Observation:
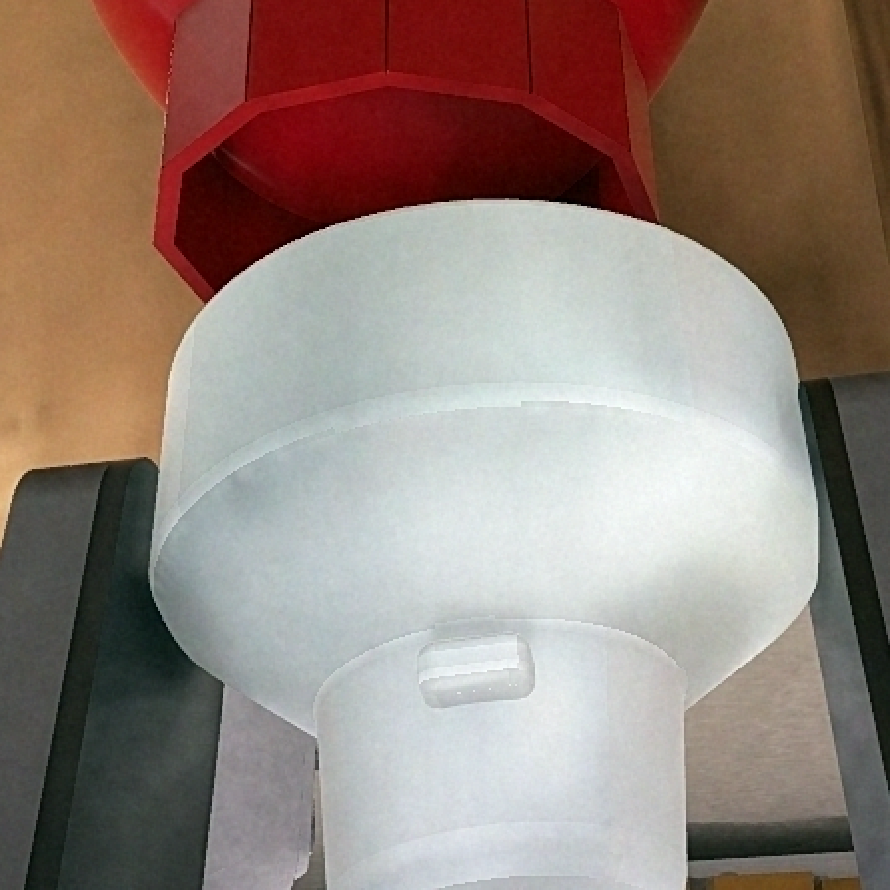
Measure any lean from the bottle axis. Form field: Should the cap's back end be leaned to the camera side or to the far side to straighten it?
The back end should be leaned 6.4° to the far side.

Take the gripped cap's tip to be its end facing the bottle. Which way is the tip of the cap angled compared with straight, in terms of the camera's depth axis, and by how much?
Away from the camera, 6.4°

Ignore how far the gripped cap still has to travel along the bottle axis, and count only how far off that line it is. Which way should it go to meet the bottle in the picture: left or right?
Left

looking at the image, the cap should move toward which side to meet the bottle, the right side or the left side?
the left side
